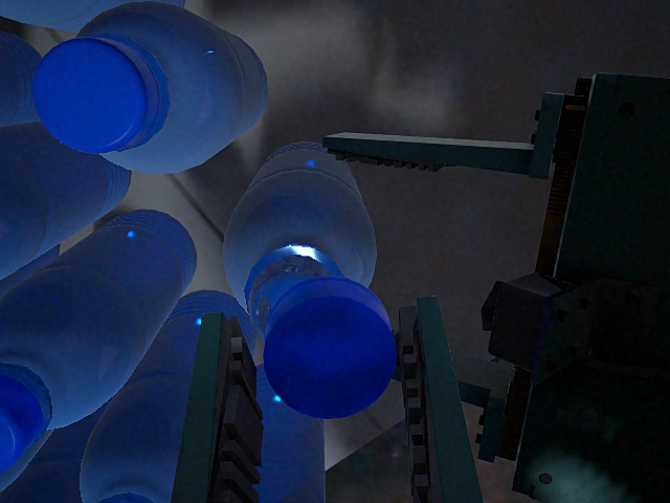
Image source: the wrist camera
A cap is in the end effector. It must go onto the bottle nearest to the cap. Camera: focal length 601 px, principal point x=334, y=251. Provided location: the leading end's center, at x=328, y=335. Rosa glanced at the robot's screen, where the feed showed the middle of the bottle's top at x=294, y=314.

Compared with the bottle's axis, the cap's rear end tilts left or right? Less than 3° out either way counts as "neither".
neither
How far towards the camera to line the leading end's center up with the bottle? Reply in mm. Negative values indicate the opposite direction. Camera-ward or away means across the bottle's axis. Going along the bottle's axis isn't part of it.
-6.5
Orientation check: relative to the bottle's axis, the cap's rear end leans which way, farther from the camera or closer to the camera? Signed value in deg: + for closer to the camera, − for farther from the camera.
0
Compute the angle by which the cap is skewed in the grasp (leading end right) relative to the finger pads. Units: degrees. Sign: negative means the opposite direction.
-4
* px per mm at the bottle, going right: 3.6
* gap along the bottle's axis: 28.5 mm
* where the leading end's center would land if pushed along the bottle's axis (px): x=326, y=293
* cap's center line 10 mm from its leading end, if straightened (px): x=329, y=354
